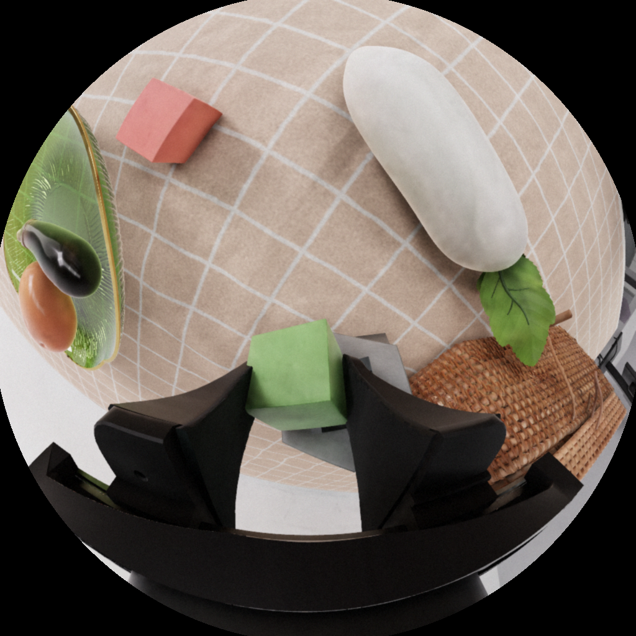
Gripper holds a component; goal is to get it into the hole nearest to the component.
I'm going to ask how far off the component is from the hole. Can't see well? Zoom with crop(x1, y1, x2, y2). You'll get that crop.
crop(230, 290, 430, 490)
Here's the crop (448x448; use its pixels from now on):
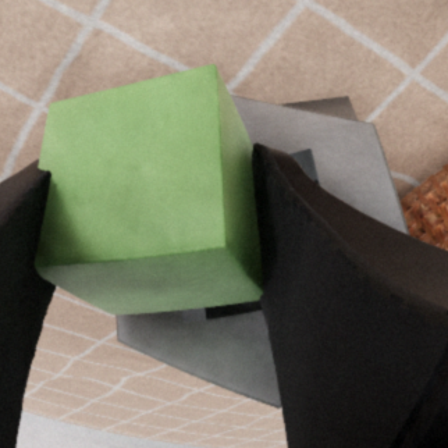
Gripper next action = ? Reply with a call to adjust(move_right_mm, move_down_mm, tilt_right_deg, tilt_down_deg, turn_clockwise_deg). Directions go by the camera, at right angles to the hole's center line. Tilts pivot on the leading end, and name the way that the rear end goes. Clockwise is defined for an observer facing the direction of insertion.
adjust(12.2, -1.6, 1, 4, -3)
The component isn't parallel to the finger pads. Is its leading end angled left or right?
Right
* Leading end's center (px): [187, 236]
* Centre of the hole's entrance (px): [250, 235]
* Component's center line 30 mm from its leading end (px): [129, 174]
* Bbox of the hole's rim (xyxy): [168, 148, 345, 323]
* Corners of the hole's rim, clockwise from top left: [168, 183], [311, 148], [345, 291], [183, 323]
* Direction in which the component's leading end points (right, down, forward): [0.31, 0.62, 0.72]
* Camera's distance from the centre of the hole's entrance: 11.8 cm
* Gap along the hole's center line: 9.2 mm
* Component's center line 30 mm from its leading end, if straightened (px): [132, 186]
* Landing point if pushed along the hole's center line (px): [199, 246]
